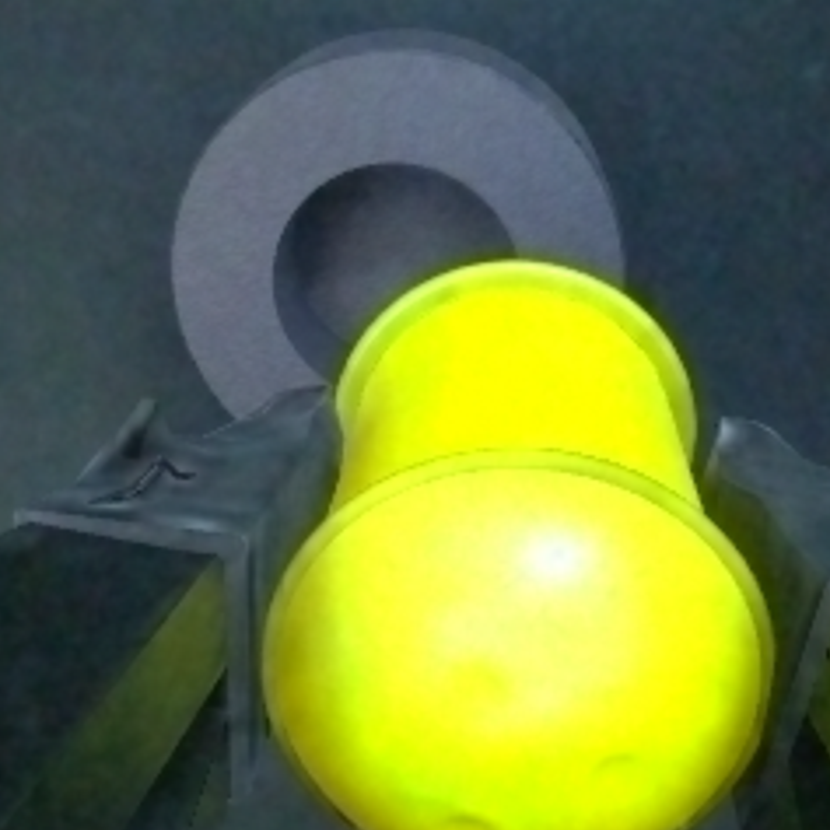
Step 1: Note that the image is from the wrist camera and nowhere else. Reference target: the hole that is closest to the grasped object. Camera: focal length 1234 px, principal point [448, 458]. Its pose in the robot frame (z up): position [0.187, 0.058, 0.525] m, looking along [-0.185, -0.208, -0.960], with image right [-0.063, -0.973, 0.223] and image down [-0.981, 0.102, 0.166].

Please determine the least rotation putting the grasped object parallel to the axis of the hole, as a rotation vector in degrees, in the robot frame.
[0, -1, 0]
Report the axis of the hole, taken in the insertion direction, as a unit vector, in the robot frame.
[0.25, -0.27, -0.93]
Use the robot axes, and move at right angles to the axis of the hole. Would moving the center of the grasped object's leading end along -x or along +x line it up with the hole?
-x
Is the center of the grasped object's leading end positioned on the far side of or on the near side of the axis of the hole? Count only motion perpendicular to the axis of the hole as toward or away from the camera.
near side
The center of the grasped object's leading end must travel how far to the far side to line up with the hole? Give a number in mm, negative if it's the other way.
8
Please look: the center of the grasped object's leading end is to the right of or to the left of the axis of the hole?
right
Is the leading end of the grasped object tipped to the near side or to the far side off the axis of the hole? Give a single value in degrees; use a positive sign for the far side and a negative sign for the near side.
1
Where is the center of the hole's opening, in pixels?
[396, 288]
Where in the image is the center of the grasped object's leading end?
[512, 434]
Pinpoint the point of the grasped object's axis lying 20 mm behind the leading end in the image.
[513, 532]
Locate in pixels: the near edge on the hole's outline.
[409, 163]
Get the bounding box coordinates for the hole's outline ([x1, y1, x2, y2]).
[272, 163, 520, 402]
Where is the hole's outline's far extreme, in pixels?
[384, 402]
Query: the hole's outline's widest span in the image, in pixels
250
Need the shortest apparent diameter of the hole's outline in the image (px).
238
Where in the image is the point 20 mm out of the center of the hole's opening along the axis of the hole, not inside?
[384, 333]
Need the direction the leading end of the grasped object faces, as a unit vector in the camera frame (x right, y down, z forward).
[0.04, -0.41, 0.91]
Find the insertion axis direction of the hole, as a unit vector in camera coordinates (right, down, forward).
[0.04, -0.42, 0.91]
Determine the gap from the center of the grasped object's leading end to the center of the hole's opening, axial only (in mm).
66
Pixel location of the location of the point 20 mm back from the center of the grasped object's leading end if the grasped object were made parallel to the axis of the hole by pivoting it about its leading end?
[514, 534]
